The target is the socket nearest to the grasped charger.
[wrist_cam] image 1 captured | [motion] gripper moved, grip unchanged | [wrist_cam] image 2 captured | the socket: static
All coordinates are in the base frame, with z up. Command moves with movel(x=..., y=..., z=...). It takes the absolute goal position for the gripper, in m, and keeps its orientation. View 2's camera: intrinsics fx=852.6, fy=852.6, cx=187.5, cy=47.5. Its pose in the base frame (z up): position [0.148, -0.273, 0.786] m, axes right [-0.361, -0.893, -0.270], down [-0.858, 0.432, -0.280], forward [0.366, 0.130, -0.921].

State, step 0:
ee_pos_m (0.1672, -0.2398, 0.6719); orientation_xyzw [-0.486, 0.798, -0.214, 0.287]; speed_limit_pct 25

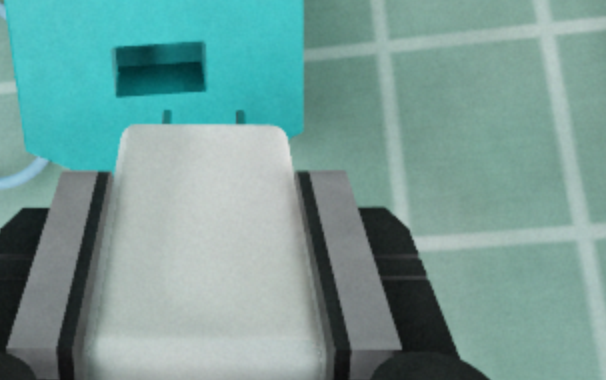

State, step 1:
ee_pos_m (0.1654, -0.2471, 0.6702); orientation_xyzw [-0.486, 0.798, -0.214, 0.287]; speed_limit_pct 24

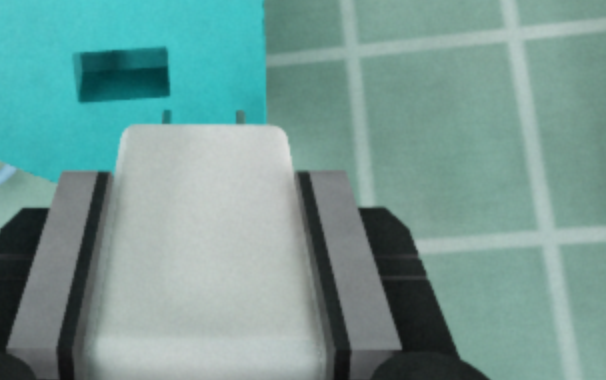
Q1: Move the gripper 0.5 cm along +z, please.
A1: movel(x=0.1654, y=-0.2471, z=0.6752)
